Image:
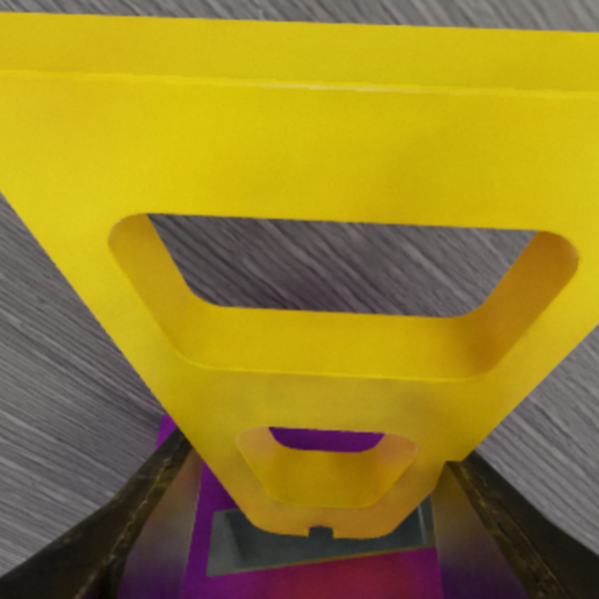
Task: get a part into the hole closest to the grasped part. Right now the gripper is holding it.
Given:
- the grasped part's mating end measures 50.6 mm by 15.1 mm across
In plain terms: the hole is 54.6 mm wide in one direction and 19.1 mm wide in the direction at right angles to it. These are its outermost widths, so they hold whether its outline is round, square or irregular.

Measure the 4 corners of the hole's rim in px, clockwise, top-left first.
(224, 513), (416, 486), (428, 544), (219, 571)
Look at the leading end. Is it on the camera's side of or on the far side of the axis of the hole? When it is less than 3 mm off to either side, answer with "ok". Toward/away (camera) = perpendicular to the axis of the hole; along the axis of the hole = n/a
ok
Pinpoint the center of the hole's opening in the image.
(320, 527)
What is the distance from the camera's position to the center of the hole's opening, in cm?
18.5 cm
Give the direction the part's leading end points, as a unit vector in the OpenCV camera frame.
[-0.01, 0.64, 0.77]
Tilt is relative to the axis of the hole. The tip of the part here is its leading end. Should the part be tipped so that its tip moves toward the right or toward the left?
Its tip should move toward the right.
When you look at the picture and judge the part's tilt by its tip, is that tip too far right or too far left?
The tip is too far left.
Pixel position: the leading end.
(321, 510)
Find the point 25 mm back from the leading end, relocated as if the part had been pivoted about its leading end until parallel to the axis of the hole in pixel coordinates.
(304, 442)
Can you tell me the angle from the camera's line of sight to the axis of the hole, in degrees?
39.1
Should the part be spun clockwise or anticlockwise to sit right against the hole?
anticlockwise
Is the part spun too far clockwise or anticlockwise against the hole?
clockwise
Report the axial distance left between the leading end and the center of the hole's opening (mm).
7.1
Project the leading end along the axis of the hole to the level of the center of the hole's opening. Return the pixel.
(326, 527)
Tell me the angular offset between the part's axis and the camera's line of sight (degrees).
24.6
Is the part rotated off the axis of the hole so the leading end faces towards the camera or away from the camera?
Away
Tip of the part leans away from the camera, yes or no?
Yes
